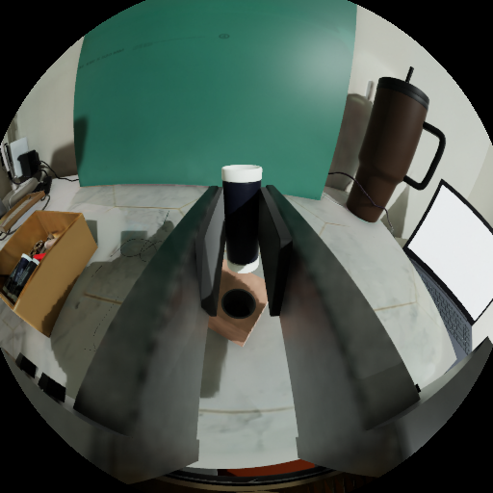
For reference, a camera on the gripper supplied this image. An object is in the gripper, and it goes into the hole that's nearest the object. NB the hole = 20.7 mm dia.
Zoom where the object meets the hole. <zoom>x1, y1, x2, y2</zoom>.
<zoom>150, 110, 380, 340</zoom>
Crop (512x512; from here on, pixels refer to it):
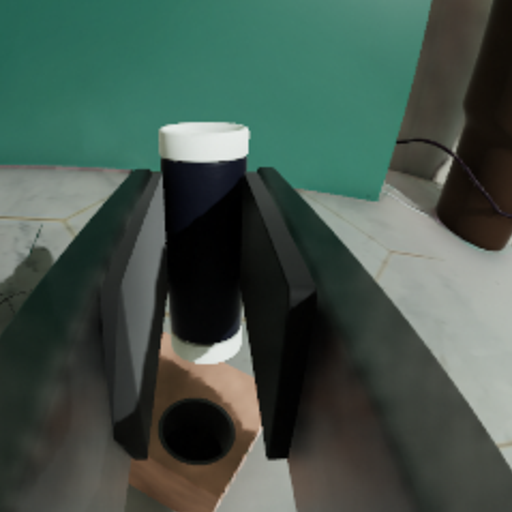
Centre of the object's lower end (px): [206, 342]
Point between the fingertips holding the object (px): [204, 231]
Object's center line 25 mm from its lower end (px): [204, 260]
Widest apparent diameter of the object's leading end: 70 px
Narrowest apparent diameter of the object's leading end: 43 px
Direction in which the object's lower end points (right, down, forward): [0.00, 0.85, 0.53]
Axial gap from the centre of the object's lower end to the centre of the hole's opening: 25 mm
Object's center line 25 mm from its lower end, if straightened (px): [219, 272]
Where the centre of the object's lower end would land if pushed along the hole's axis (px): [196, 392]

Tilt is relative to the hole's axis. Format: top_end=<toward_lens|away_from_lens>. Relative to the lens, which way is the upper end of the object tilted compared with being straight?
top_end=away_from_lens

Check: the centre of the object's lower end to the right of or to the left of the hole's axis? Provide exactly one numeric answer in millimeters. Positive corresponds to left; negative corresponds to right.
2

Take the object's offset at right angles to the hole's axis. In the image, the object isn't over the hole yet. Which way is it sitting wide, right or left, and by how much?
Left, 2 mm

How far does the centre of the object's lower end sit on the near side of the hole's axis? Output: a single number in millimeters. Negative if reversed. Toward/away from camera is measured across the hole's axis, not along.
-14

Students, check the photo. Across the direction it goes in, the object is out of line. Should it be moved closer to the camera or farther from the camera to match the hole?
Closer

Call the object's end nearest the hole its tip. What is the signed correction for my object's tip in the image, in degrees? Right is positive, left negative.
-9°
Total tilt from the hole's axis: 14°
